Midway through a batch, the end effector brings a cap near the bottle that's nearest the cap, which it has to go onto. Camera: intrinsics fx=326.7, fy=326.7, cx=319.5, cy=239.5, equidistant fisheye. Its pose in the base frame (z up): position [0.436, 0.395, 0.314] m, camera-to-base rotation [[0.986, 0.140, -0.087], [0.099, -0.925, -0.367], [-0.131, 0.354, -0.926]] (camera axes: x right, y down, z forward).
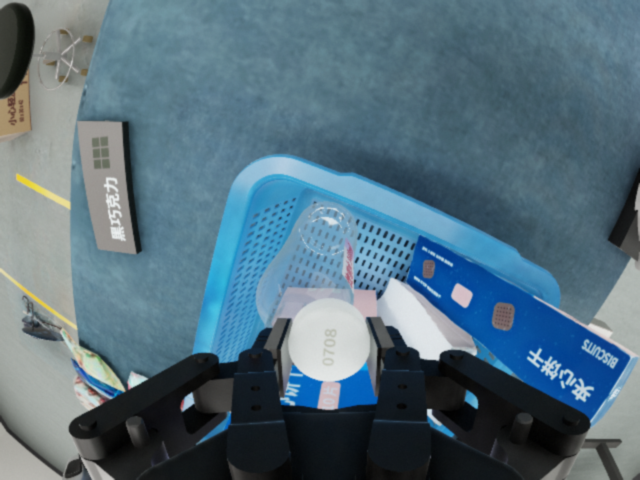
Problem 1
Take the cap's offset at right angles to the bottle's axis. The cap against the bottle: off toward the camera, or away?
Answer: toward the camera
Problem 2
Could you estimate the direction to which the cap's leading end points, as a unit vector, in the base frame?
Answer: [-0.08, -0.25, -0.96]
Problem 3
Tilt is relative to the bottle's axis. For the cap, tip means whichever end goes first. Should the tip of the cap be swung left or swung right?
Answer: It should be swung right.
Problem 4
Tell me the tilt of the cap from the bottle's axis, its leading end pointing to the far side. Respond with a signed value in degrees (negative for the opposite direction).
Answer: 15
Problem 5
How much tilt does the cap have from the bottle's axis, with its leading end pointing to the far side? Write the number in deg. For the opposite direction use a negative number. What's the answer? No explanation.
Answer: 15
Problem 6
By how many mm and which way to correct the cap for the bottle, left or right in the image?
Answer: 17.0 mm left
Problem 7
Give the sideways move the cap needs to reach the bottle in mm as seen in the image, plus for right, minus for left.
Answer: -17.0 mm
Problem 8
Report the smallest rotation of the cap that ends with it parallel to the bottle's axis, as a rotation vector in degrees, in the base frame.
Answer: [15, -5, 0]
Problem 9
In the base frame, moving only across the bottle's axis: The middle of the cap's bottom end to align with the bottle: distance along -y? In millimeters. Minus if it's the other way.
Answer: 10.8
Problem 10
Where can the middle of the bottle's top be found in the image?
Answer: (292, 337)
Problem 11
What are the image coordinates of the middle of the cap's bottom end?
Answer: (329, 332)
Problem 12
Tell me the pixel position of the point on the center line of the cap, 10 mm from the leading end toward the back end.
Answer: (329, 341)
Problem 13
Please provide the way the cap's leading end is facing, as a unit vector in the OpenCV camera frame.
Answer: [0.02, -0.12, 0.99]
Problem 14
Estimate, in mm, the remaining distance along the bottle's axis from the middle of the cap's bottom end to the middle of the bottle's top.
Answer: 4.9 mm
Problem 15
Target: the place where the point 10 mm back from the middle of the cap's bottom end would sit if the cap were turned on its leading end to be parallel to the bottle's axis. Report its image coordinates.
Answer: (326, 346)
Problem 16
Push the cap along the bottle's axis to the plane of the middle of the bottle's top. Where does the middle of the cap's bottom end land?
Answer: (330, 326)
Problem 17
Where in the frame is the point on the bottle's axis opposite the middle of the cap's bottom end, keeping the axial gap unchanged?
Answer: (290, 343)
